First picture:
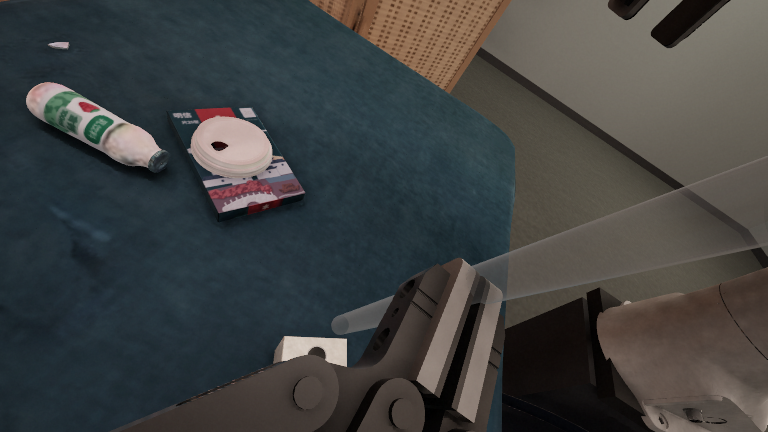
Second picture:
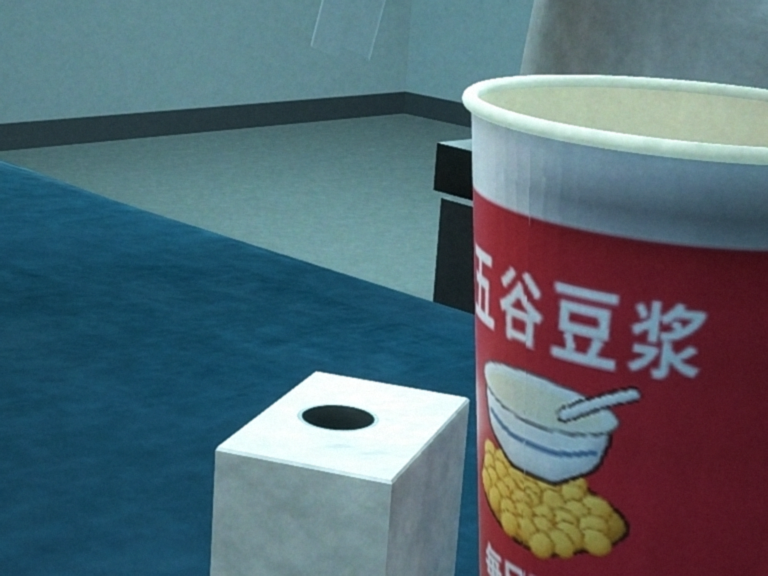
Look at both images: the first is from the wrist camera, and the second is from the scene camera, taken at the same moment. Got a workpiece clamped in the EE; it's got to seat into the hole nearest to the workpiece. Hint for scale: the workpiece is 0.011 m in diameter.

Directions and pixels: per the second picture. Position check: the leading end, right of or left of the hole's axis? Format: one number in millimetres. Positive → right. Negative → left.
-4
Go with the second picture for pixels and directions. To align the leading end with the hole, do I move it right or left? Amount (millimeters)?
Right, 4 mm
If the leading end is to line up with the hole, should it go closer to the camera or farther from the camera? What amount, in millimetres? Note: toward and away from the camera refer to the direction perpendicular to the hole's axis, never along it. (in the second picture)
Farther, 3 mm
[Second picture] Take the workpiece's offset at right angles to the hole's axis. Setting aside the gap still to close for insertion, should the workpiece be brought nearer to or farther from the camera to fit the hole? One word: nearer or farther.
farther
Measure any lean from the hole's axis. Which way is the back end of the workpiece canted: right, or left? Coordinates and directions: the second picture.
It's canted right.
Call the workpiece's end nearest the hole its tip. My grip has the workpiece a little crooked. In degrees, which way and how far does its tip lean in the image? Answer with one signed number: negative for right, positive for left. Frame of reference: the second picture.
11°
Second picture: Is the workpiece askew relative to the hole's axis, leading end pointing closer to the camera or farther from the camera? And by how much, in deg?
Farther, 3 deg
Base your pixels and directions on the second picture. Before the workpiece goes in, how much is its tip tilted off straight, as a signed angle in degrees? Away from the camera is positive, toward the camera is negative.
+3°
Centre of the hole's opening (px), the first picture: (316, 356)
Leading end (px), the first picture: (340, 325)
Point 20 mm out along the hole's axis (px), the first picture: (323, 350)
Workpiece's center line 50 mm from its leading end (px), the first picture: (373, 315)
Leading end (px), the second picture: (340, 52)
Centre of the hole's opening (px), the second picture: (338, 417)
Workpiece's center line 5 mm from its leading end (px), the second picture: (347, 25)
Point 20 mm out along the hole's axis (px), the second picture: (344, 319)
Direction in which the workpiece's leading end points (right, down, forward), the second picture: [-0.26, 0.92, 0.29]
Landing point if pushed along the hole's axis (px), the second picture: (317, 421)
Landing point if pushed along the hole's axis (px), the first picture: (311, 352)
